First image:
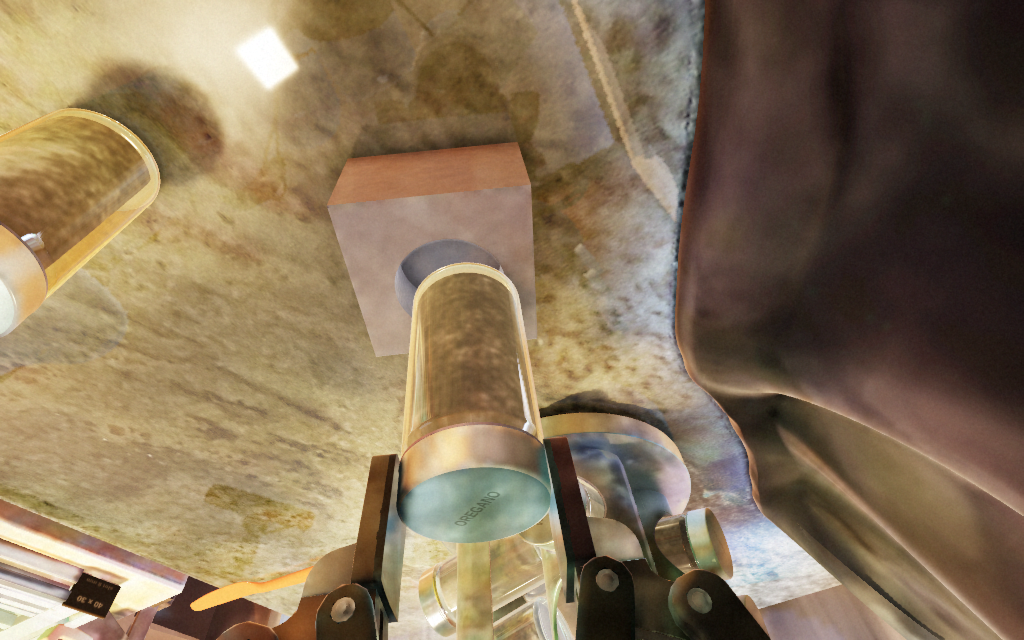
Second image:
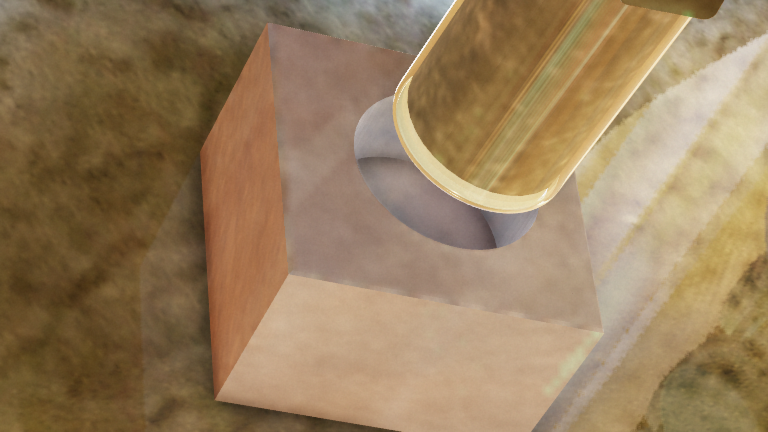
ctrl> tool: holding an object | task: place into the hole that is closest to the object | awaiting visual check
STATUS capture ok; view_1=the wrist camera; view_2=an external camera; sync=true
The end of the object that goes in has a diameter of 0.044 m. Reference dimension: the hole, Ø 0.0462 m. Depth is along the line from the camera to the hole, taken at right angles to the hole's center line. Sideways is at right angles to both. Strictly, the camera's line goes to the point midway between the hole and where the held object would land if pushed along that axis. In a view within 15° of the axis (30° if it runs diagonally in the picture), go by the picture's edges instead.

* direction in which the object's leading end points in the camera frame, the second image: [-0.43, 0.61, 0.67]
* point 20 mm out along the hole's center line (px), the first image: (451,317)
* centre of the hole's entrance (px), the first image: (451,287)

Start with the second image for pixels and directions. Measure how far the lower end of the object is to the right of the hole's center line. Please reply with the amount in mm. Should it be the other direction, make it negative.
2

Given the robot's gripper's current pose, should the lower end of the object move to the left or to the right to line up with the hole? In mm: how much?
2 mm left

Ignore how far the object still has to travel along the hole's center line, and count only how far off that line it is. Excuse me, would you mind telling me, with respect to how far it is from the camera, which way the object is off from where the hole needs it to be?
Too far from the camera

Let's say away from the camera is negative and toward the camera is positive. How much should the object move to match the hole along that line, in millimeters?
+8 mm

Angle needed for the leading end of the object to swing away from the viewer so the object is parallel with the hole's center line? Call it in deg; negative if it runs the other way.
1

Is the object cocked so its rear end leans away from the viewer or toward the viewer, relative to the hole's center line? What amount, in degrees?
1° away
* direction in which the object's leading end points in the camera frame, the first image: [-0.10, -0.66, 0.75]
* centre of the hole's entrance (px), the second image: (447,169)

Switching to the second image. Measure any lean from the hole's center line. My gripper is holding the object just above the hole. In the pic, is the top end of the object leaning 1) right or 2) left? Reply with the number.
1

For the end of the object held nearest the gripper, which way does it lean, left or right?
right
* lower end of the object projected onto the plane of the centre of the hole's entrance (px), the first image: (466,296)
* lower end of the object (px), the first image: (466,302)
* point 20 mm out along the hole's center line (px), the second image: (483,113)
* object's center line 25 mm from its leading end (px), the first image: (468,343)
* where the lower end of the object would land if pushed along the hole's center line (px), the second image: (466,155)
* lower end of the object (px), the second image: (474,143)
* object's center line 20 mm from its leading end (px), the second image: (514,87)

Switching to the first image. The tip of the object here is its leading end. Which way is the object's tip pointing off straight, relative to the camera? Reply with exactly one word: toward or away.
toward
